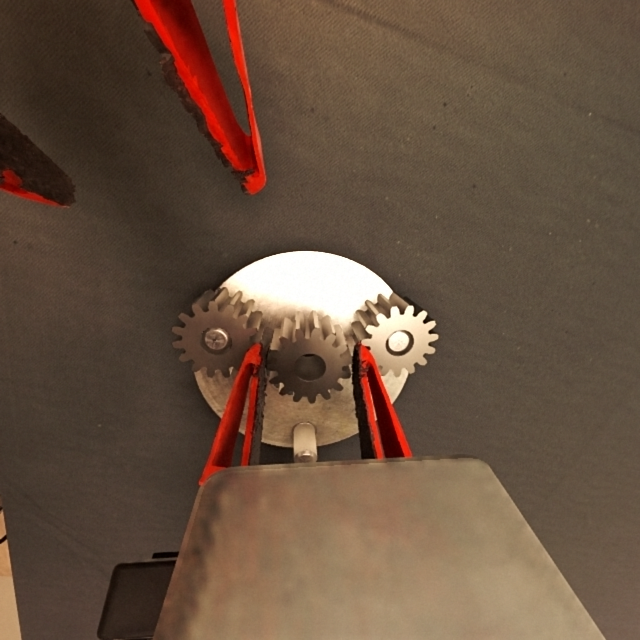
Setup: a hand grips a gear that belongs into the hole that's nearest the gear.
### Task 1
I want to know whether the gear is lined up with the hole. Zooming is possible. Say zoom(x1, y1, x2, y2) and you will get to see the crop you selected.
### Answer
zoom(160, 200, 420, 460)
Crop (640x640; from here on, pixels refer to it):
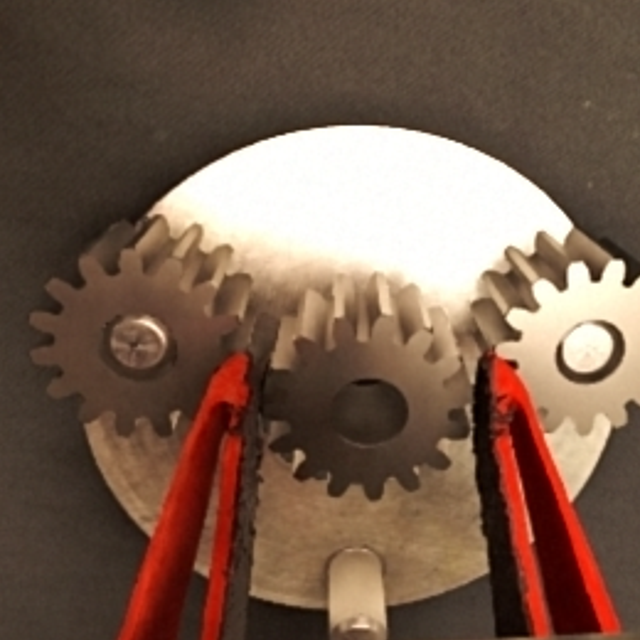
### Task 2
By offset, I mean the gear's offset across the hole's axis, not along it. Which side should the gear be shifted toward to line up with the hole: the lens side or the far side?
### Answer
the far side
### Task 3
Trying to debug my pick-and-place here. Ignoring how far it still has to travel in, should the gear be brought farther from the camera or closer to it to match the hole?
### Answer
Farther
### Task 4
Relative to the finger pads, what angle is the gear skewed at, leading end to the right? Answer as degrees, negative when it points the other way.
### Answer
0
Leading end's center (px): (364, 356)
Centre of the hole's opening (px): (359, 401)
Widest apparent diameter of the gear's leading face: 183 px
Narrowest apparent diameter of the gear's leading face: 164 px
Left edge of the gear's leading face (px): (272, 365)
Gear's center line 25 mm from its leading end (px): (368, 412)
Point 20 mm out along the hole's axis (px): (363, 445)
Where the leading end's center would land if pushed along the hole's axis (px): (362, 336)
